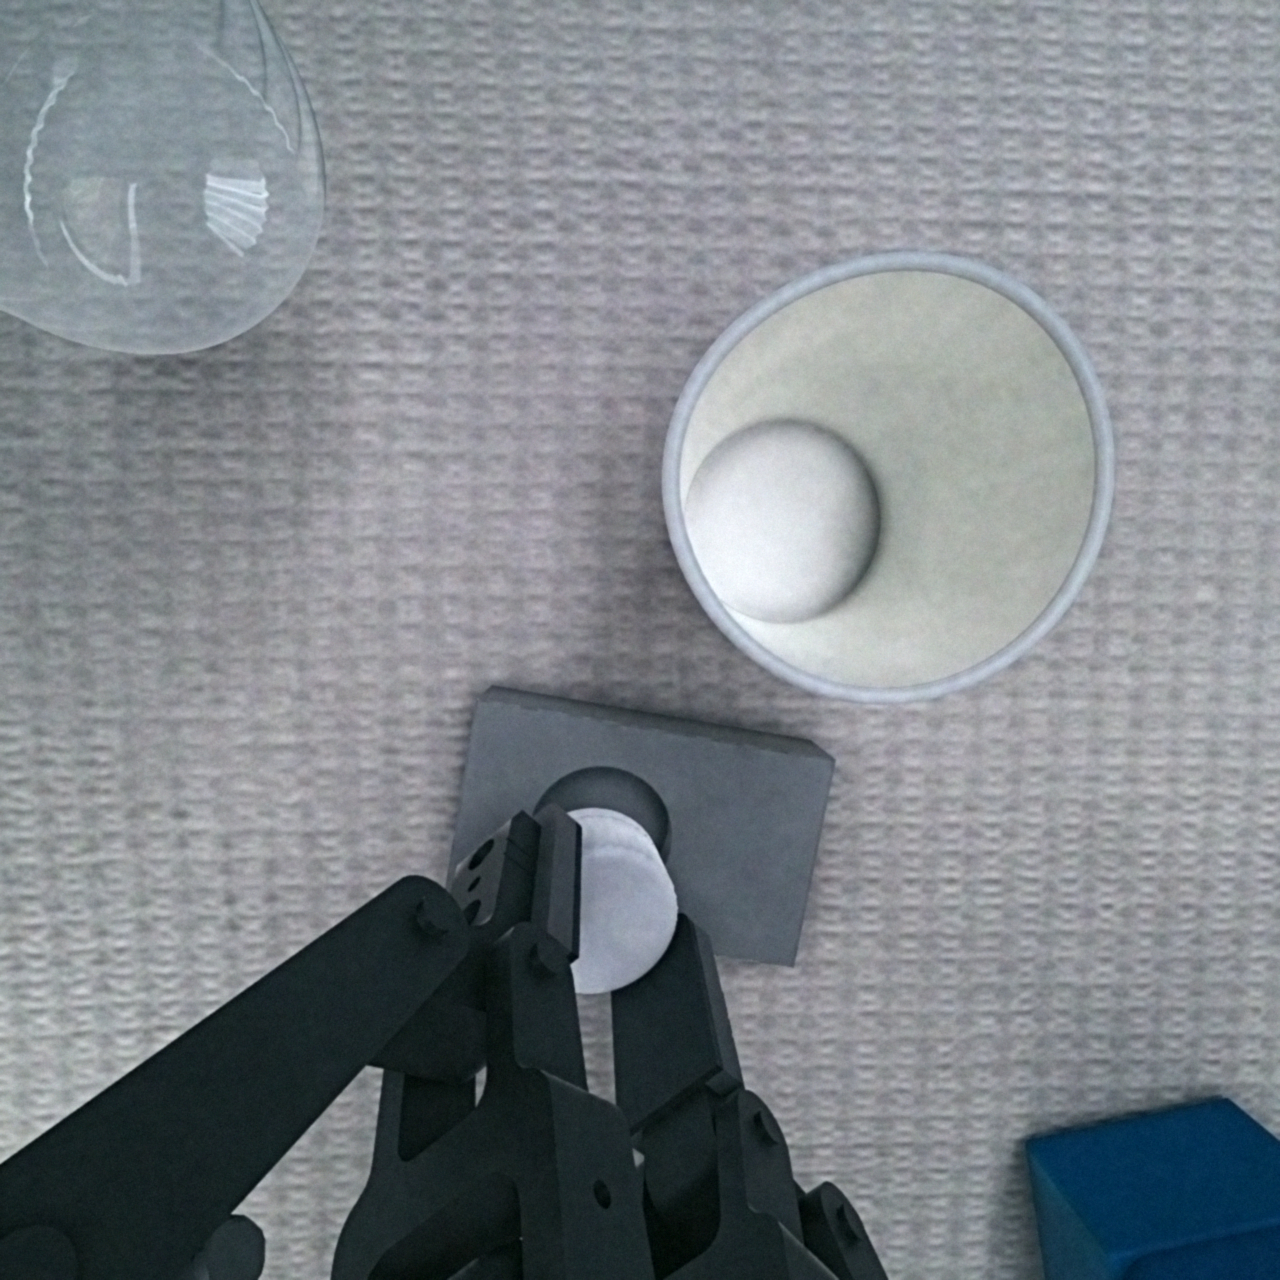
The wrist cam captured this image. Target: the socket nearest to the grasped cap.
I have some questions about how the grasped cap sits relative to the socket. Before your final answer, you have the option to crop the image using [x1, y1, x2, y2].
[440, 730, 710, 1000]
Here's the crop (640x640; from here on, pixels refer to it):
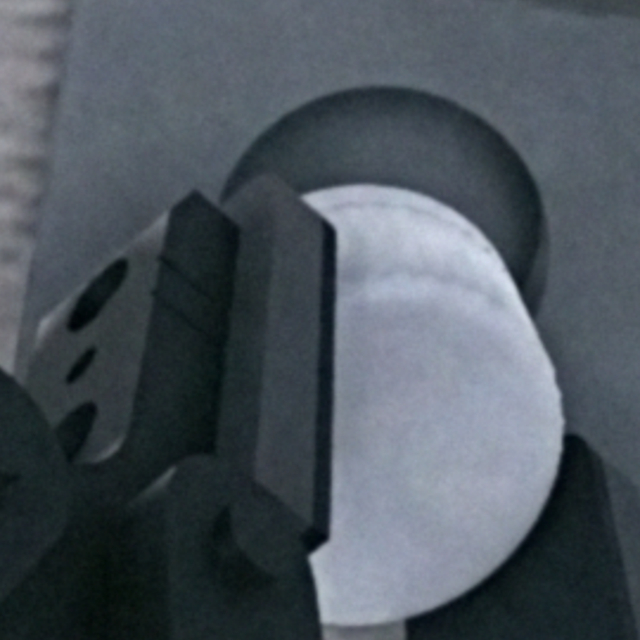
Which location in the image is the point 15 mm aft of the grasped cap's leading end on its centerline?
(375, 440)
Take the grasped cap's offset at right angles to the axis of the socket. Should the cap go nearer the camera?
Yes
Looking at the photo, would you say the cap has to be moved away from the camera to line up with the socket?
No
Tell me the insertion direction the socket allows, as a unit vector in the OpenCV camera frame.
[-0.04, -0.08, 1.00]
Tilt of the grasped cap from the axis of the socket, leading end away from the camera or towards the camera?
towards
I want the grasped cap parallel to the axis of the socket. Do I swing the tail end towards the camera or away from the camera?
towards
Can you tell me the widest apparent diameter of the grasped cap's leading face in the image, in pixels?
358 px
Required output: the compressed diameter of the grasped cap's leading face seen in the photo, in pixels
313 px
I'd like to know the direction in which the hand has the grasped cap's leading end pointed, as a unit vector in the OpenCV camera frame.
[-0.22, -0.18, 0.96]
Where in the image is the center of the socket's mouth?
(380, 253)
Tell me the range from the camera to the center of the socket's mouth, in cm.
18.1 cm
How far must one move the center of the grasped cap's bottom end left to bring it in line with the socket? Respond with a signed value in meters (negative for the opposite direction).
-0.002
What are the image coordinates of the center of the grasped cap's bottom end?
(348, 349)
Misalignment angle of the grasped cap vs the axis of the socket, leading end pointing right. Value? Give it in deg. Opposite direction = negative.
-11
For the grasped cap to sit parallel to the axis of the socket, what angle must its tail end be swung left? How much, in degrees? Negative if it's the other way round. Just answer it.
11
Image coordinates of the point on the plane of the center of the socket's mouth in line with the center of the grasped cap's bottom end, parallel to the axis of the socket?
(354, 272)
